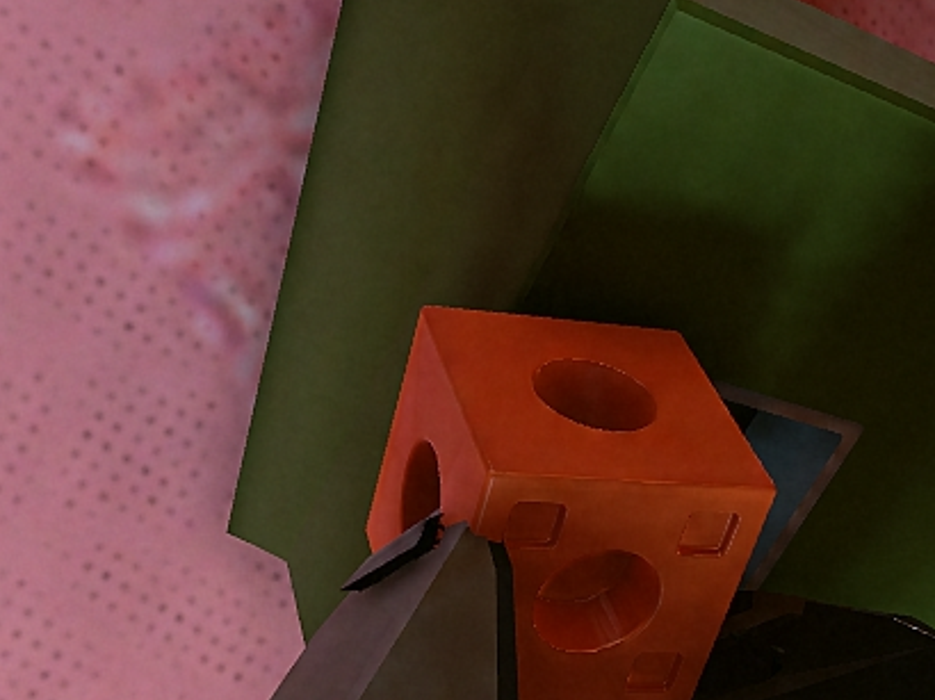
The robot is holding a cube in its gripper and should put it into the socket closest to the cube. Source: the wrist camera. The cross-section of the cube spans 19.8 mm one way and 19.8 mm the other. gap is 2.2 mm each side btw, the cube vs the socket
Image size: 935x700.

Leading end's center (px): [520, 430]
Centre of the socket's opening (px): [654, 517]
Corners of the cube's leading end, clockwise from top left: [420, 302], [680, 328], [606, 541], [363, 530]
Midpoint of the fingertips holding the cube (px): [562, 513]
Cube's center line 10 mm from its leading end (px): [557, 512]
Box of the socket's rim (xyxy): [461, 361, 845, 649]
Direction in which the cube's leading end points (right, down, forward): [-0.30, -0.59, 0.75]
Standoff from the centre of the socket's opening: 2.2 mm
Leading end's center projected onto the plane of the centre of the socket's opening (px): [513, 413]
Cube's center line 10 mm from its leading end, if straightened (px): [556, 513]
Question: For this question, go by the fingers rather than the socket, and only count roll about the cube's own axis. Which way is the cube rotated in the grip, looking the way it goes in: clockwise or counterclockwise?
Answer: counterclockwise
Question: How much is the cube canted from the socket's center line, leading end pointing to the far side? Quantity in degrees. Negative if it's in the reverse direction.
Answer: 0
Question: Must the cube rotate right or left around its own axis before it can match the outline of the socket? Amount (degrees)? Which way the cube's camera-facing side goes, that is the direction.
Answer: Right, 11 deg
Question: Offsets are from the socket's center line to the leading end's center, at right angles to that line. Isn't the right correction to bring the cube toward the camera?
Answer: No
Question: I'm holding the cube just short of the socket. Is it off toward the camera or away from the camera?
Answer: It's off toward the camera.
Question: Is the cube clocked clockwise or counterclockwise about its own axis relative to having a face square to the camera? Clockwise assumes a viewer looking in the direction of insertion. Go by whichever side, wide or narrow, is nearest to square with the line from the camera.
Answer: Clockwise
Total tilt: 1 deg
